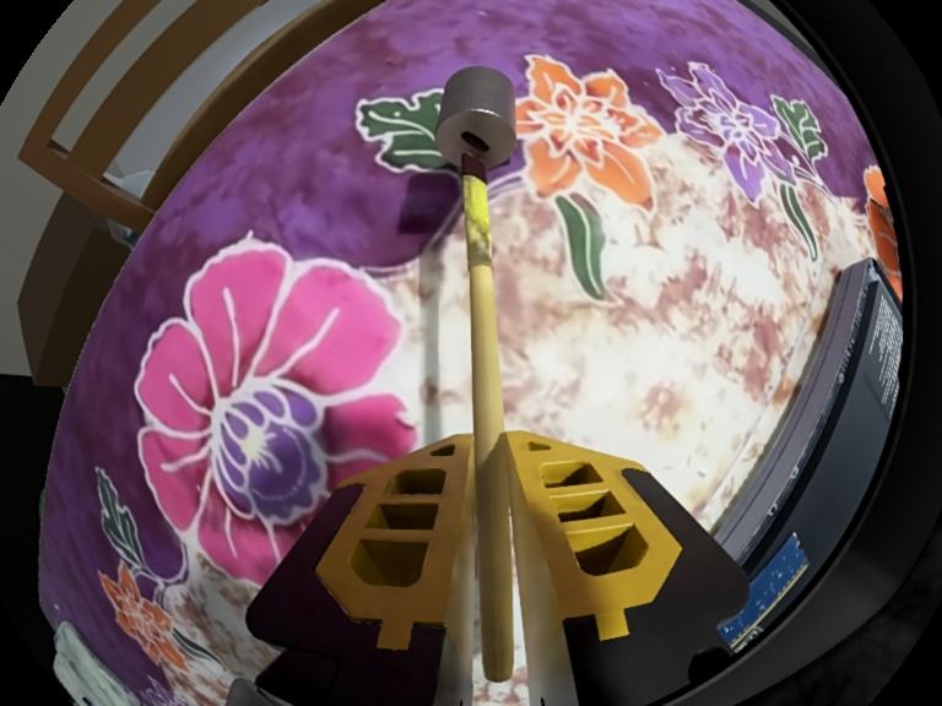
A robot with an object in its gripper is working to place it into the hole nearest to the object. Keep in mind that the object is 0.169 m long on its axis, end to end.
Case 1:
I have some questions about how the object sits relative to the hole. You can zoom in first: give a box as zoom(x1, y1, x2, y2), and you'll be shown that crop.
zoom(390, 110, 540, 260)
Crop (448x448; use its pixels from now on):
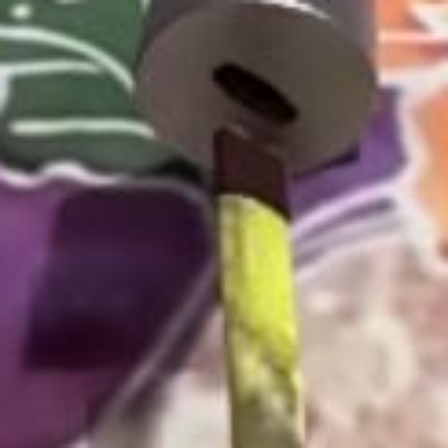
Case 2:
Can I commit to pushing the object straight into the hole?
No. Swing the object's back end 6 degrees left and 8 degrees to the near side, pivoting on its leading end. Shift the object 6.0 mm to the near side. Then push it straight in.
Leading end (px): [248, 142]
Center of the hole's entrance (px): [255, 94]
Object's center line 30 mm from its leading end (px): [263, 375]
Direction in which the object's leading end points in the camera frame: [-0.05, -0.99, 0.16]
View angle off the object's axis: 51 degrees
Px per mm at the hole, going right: 9.4
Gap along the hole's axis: 1.6 mm
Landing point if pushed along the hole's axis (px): [249, 133]
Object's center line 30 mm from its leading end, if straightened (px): [230, 353]
